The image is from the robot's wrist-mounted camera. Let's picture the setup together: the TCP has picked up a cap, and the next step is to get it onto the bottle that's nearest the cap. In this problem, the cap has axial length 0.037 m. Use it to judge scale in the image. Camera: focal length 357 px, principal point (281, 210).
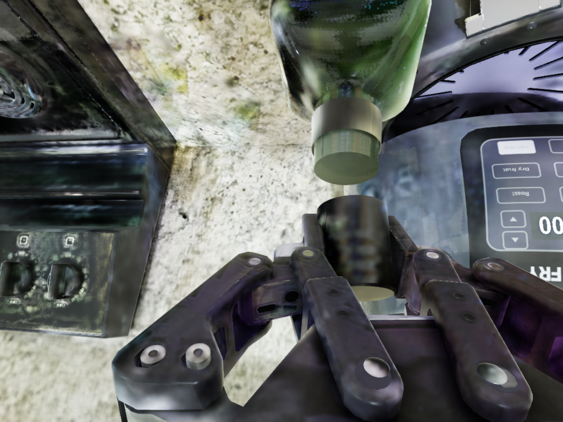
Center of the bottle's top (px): (345, 169)
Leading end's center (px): (351, 211)
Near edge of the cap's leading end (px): (351, 194)
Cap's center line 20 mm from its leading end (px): (354, 253)
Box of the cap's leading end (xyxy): [316, 194, 386, 224]
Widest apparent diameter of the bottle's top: 65 px
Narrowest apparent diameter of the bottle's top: 34 px
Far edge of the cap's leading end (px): (350, 224)
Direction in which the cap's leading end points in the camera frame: [0.02, -0.90, 0.43]
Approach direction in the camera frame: [0.08, -0.91, 0.41]
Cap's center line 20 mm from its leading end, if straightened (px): (351, 253)
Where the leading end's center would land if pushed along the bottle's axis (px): (351, 184)
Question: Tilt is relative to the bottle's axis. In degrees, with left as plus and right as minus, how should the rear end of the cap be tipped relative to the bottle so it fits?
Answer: +4°
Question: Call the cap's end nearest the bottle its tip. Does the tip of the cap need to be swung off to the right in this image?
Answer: Yes.
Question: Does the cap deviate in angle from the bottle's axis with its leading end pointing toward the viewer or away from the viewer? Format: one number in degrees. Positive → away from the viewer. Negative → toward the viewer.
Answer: 1
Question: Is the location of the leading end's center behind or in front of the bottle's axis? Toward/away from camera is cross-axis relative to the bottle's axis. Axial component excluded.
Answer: Behind
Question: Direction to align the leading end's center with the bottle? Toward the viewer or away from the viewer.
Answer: Toward
